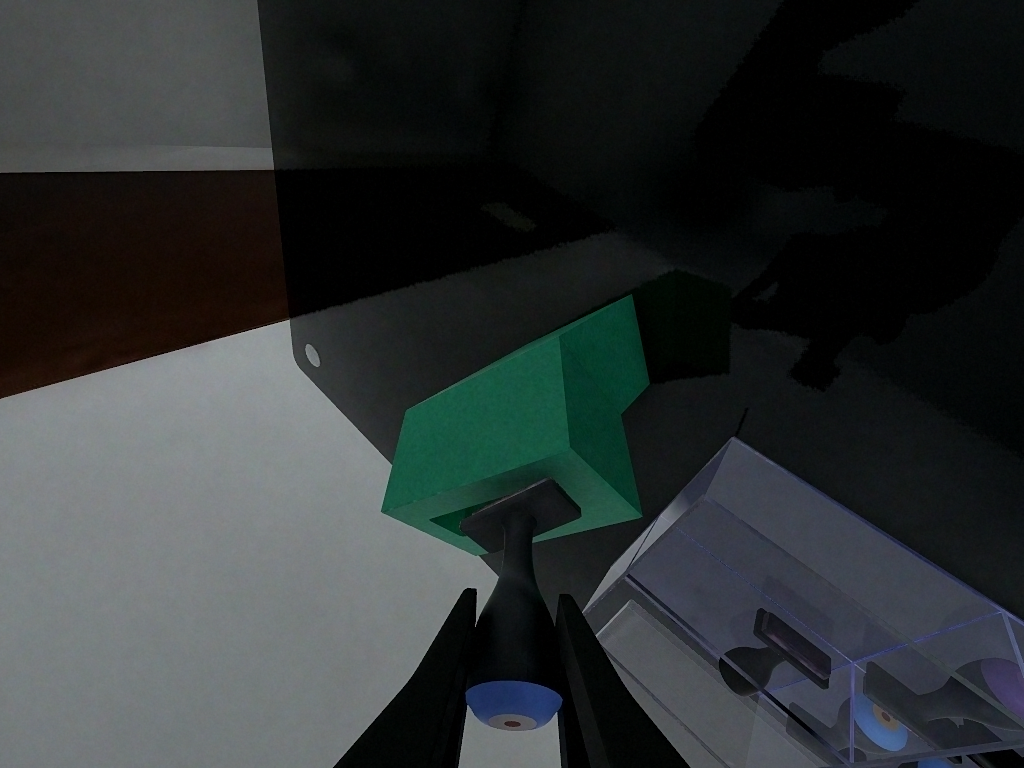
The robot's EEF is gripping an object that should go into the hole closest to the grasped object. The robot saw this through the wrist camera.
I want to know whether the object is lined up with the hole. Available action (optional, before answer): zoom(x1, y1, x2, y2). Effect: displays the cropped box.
zoom(370, 300, 820, 750)
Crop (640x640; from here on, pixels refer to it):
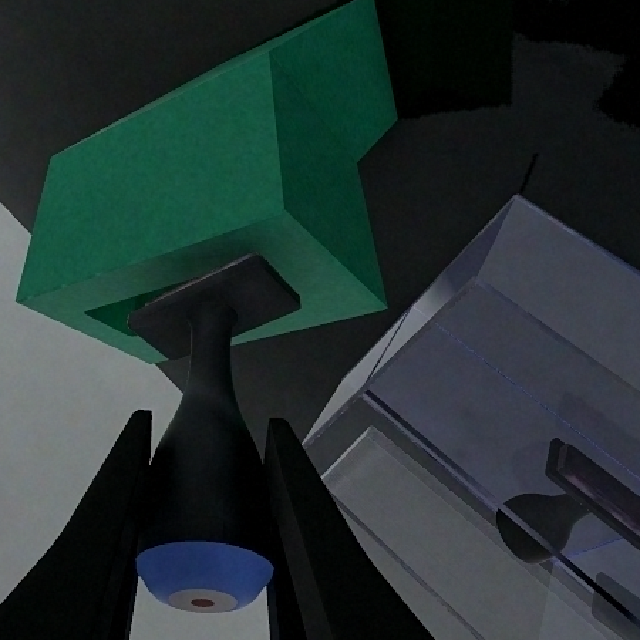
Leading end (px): (212, 288)
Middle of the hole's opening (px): (163, 309)
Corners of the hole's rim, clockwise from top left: (81, 312), (202, 275), (248, 306), (131, 337)
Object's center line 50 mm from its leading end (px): (205, 525)
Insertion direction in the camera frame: [0.02, -0.74, 0.67]
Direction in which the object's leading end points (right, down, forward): [0.04, -0.56, 0.83]
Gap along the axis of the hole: 0.56 cm
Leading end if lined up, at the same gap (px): (162, 329)
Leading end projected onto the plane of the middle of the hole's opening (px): (212, 267)
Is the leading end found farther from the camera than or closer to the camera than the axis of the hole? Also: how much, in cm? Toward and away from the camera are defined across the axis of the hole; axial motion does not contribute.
Closer, 2.70 cm
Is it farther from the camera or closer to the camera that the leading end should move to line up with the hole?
Farther
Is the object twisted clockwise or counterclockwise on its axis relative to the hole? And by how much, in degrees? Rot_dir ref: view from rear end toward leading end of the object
Counterclockwise, 2.5°
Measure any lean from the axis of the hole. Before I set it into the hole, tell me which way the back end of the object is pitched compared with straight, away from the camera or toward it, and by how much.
Toward the camera by 14.0°
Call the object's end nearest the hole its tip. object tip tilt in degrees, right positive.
2.1
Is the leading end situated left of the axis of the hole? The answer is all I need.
No
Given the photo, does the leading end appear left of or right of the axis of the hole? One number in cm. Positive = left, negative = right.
-1.29
